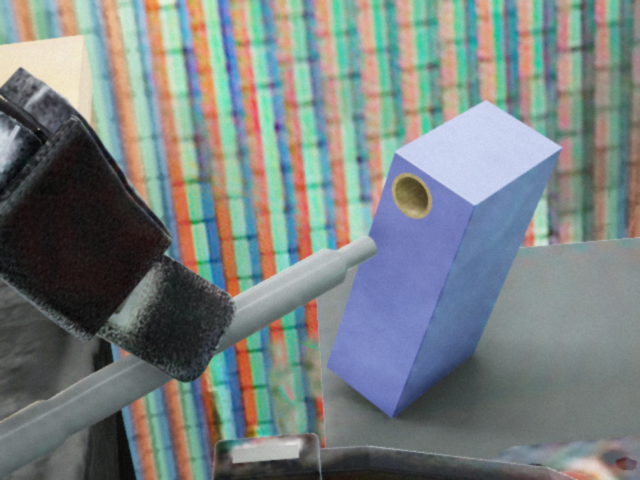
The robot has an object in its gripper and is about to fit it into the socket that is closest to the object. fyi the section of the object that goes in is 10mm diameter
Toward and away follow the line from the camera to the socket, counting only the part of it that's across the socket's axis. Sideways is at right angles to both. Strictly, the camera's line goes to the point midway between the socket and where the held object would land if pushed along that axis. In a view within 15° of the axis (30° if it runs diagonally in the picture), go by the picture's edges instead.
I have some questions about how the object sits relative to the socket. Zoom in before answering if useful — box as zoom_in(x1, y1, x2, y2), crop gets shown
zoom_in(220, 110, 510, 400)
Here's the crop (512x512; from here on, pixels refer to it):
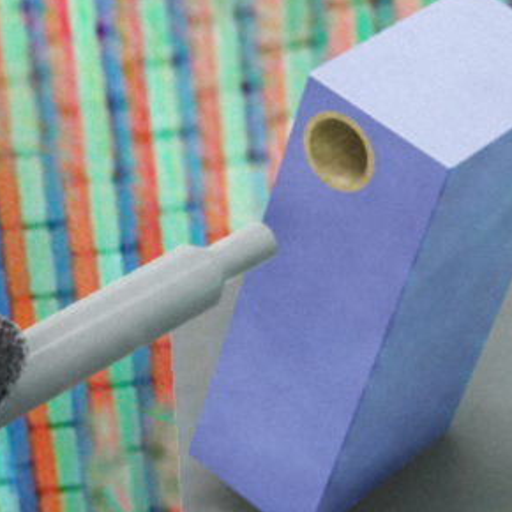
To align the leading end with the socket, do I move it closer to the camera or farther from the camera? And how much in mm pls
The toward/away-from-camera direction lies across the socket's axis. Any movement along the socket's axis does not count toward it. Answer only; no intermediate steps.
8.4 mm farther
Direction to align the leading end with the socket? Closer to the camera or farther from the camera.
Farther
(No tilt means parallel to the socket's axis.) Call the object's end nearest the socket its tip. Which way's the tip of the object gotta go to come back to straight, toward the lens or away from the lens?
Away
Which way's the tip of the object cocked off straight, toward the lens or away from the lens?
Toward
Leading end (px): [263, 239]
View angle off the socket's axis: 43 degrees
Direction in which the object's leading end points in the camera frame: [0.74, -0.40, 0.54]
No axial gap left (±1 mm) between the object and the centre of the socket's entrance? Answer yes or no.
No
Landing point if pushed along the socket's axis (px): [389, 159]
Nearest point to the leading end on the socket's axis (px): [211, 229]
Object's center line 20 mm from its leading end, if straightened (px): [176, 295]
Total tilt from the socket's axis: 9 degrees
